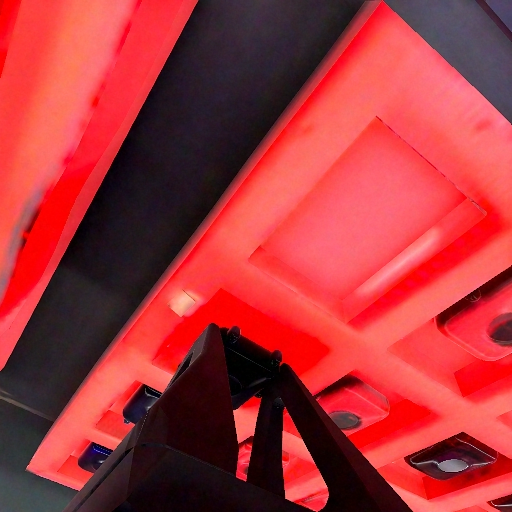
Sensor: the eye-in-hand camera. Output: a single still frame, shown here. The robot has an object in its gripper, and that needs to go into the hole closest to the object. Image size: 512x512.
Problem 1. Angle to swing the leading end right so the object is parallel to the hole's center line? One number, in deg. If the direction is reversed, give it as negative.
1
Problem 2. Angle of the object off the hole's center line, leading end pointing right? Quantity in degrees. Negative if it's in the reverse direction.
-1
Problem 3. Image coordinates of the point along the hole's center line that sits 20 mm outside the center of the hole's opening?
(220, 395)
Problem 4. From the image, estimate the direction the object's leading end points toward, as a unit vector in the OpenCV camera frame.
[0.08, -0.54, 0.84]
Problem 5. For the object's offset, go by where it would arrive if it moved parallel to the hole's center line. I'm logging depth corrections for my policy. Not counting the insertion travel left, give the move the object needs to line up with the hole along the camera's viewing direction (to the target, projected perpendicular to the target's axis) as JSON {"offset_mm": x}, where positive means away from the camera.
{"offset_mm": -5}
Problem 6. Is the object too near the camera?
No
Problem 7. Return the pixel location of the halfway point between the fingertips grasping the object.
(243, 353)
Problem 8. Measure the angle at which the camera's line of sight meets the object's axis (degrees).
51 degrees
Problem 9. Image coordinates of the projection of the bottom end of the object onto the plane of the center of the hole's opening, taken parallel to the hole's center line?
(227, 362)
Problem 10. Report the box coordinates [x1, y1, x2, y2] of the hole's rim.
[150, 285, 317, 407]
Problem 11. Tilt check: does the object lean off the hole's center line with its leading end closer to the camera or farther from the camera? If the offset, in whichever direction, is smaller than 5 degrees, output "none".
none
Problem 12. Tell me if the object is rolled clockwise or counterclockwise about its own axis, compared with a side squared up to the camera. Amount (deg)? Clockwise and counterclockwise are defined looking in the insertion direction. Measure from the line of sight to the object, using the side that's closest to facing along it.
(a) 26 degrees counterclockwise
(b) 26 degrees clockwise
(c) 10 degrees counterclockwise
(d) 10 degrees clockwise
b
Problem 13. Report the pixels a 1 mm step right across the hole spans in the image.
2.3
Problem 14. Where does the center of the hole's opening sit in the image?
(229, 355)
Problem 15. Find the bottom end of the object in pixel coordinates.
(227, 364)
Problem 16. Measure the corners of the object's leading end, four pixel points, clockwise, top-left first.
(219, 320), (286, 358), (233, 401), (172, 370)
